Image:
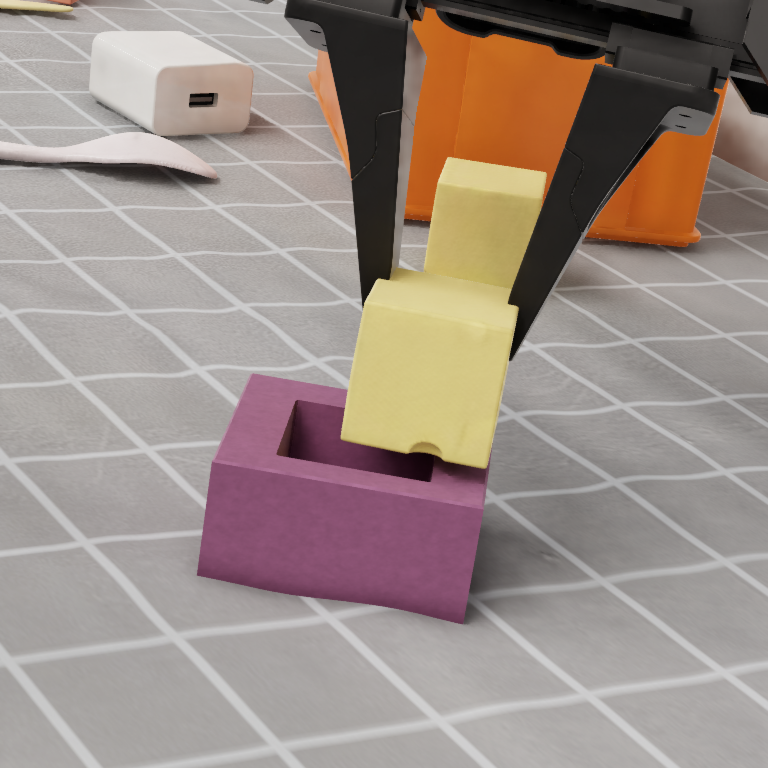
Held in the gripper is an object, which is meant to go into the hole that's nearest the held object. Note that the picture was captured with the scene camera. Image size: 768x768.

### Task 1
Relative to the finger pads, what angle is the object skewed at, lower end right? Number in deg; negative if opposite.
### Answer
2

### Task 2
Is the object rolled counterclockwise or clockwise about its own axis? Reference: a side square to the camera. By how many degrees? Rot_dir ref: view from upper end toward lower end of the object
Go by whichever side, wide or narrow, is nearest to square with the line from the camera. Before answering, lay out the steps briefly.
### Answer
Across its lower end, its midline runs from [350, 419] to [492, 447]
Square to the camera, that would run from [349, 421] to [493, 446]
So it's rolled about 4° clockwise
Answer: Clockwise, 4°

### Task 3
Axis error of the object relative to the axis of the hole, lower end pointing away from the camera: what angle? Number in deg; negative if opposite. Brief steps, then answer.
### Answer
Lower end at [421, 433]
30 mm back along its center line: [442, 313]
If it were straight, that would be at [441, 315]
The difference has a component of 2.7 px farther from the camera
At about 1.38 px/mm, that's 2.7 / 1.38 = 2.0 mm
Its upper end leans asin(2.0 / 30) = 4° that way, so its lower end points closer to the camera
Answer: -4

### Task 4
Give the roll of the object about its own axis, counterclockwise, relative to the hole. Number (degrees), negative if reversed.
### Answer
-3

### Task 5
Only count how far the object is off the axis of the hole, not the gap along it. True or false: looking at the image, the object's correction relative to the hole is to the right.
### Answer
False

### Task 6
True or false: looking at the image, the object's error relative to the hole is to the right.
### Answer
True

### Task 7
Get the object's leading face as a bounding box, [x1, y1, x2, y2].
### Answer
[339, 399, 498, 470]

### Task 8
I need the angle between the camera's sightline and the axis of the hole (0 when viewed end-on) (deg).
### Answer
68°

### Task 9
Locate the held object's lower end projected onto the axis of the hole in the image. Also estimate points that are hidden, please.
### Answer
[363, 424]

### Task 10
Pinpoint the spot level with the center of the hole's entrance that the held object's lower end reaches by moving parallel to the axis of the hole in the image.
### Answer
[418, 448]
